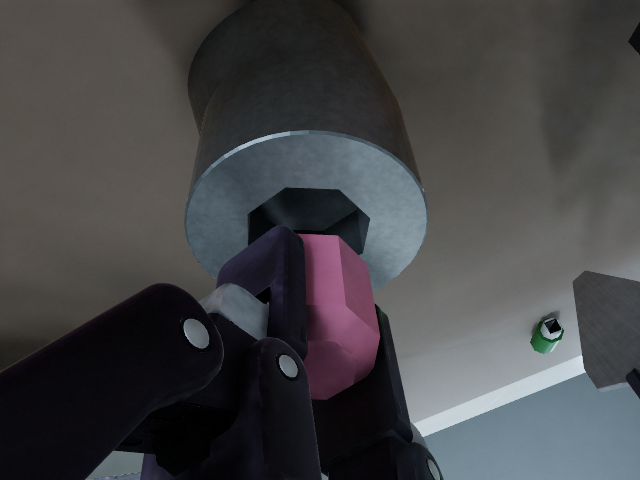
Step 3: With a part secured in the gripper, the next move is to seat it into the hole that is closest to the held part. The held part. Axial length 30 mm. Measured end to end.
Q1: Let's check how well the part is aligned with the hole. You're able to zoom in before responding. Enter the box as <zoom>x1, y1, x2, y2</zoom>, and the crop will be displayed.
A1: <zoom>30, 100, 410, 480</zoom>
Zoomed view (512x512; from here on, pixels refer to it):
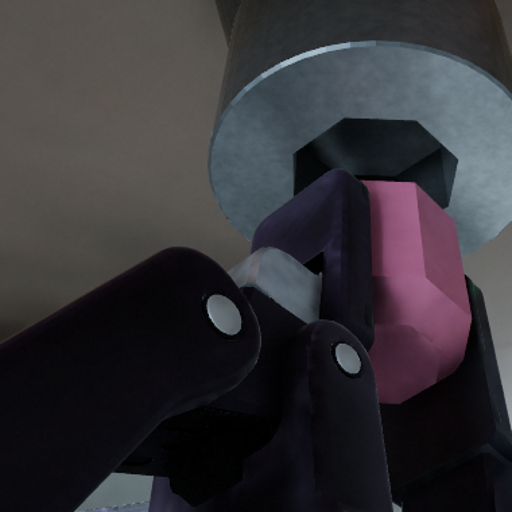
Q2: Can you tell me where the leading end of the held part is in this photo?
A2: x=376, y=241
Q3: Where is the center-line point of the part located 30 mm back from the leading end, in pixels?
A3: x=380, y=365
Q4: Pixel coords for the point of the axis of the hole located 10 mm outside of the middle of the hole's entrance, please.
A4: x=375, y=218
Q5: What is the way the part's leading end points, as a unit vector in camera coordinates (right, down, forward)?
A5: [-0.04, -0.58, 0.81]
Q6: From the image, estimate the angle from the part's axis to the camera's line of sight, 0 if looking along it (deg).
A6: 40°
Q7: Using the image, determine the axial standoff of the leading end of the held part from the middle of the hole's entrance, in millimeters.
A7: 12.9 mm
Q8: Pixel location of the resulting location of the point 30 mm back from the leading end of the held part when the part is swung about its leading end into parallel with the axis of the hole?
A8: x=383, y=385
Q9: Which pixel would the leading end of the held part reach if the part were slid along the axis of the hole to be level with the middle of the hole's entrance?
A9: x=374, y=192
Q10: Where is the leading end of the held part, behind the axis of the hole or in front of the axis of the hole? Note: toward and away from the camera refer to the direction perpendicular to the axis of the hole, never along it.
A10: Behind
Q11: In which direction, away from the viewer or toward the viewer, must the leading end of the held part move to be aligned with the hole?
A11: Toward
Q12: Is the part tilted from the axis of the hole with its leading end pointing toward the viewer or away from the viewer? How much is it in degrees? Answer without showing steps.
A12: Away, 10°
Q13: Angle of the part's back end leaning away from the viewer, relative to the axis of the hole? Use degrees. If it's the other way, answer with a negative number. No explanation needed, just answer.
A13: -10
